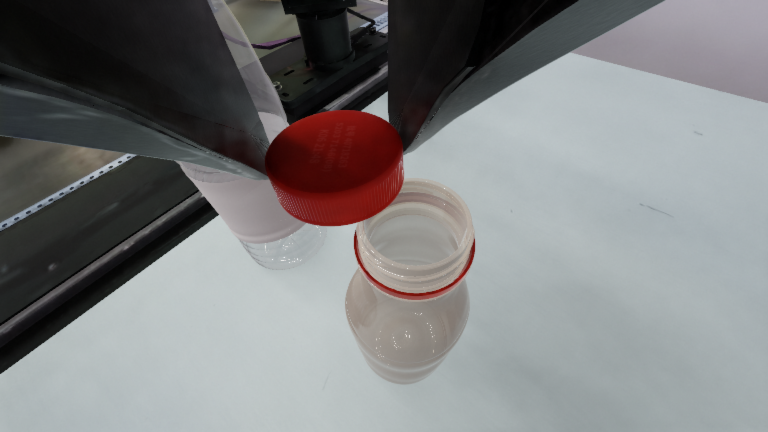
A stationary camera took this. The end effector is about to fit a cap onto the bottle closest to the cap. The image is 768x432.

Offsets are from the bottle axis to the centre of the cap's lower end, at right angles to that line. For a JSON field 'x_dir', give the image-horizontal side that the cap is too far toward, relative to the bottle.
left
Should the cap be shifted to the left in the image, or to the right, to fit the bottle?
It should be shifted to the right.
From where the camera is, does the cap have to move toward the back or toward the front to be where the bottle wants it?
front
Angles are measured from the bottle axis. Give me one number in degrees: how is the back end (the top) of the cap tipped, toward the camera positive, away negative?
-4°
